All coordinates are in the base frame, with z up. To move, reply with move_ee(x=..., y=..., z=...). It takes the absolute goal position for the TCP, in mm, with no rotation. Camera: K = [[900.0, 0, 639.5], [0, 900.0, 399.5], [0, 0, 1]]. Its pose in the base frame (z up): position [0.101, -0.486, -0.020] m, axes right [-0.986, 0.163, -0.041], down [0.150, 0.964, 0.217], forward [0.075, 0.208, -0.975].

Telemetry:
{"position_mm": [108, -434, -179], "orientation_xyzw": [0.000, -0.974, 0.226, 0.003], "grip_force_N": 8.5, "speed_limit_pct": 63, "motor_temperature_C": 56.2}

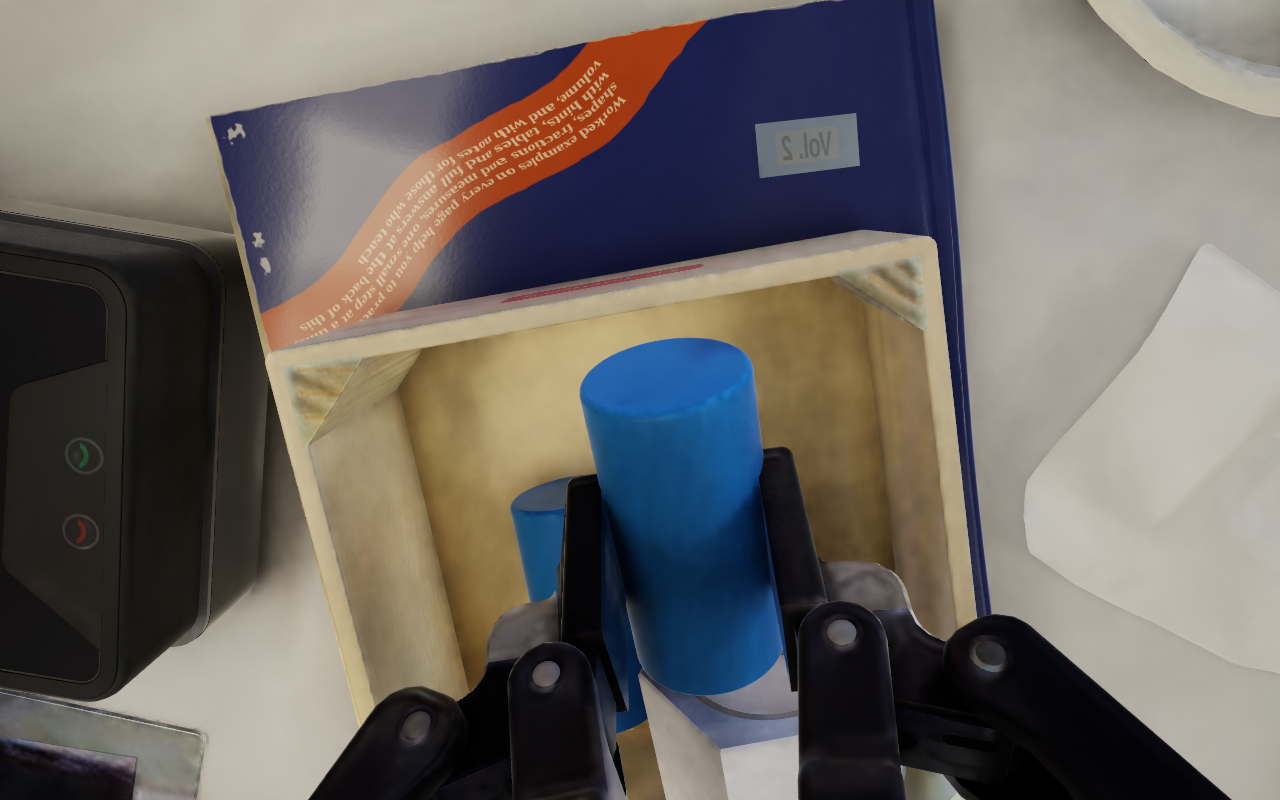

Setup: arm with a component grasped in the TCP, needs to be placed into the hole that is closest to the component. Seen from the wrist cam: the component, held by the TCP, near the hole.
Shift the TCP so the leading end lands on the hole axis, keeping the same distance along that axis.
move_ee(x=97, y=-435, z=-183)
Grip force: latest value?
8.5 N
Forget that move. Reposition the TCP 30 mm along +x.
move_ee(x=138, y=-434, z=-179)
